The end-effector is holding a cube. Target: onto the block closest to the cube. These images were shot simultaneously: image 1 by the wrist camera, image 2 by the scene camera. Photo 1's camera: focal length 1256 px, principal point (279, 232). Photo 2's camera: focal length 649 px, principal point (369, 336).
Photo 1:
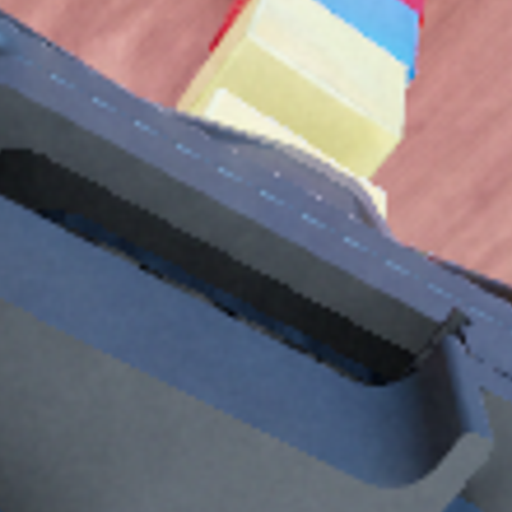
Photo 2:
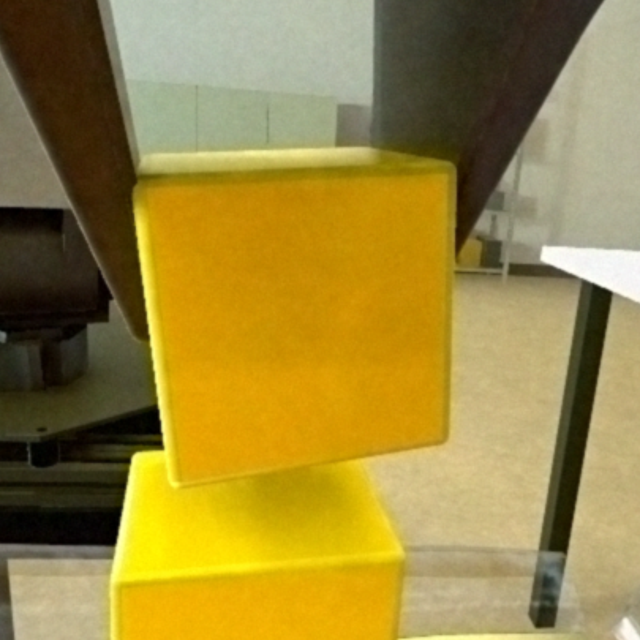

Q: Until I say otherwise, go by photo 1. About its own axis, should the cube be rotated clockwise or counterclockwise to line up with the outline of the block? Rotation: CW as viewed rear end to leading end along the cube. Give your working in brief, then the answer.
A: Across its leading end, its midline runs from (166, 162) to (335, 268)
Matched to the block, that would run from (168, 159) to (333, 271)
So it's rolled about 2° counterclockwise
Answer: Clockwise

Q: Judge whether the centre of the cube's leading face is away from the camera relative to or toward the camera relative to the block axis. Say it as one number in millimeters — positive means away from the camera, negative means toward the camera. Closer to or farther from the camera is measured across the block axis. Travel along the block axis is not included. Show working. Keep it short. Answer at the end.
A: Photo 1: leading end at (251, 216), block at (269, 158)
Photo 2: leading end at (294, 408), block at (255, 495)
Let g be the gap along the axis, d the offset away from photo 1's camera, and s the offset to the right in photo 1
s ≈ -0.1 mm
In photo 1 it looks 8.9 mm out along the axis: 0.44 g + 0.9 d = 8.9
In photo 2 it looks 10.1 mm out along the axis: 0.87 g + 0.2 d + 0.45 s = 10.1
Solving: g = 10.6 mm, d = 4.7 mm
Answer: +4.7

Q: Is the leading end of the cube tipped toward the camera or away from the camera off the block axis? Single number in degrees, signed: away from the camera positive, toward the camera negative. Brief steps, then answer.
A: If it were straight, the cube would be seen about 29° from end-on
It's seen about 23° from end-on
Its rear end leans 29 - 23 = 6° toward the camera, so its leading end points away from the camera
Answer: +6
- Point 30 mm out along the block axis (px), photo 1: (241, 255)
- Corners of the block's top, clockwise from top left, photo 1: (245, 27), (406, 138), (291, 277), (138, 178)
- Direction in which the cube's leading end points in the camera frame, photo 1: [0.10, -0.38, 0.92]
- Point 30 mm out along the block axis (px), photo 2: (262, 249)
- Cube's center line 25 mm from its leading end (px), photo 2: (281, 198)
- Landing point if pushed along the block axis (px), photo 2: (290, 487)
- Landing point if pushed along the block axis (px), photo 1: (261, 184)

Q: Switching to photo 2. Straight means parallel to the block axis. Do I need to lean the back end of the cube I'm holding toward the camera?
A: No.
